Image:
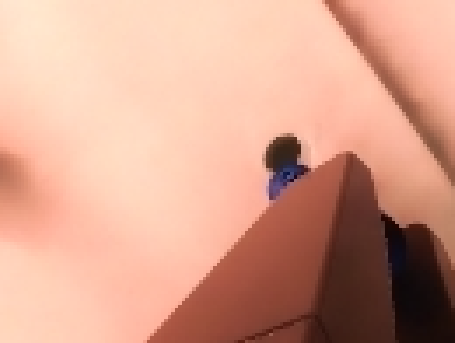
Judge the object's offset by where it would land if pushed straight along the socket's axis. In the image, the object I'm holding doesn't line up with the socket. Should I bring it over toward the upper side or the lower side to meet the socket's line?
upper
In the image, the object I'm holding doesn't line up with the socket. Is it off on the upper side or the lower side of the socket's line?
lower
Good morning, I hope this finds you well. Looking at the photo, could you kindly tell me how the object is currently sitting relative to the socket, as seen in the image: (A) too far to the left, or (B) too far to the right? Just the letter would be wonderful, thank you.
A
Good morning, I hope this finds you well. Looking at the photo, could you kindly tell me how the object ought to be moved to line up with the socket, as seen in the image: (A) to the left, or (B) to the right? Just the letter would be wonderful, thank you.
B
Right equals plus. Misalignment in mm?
-1.6 mm
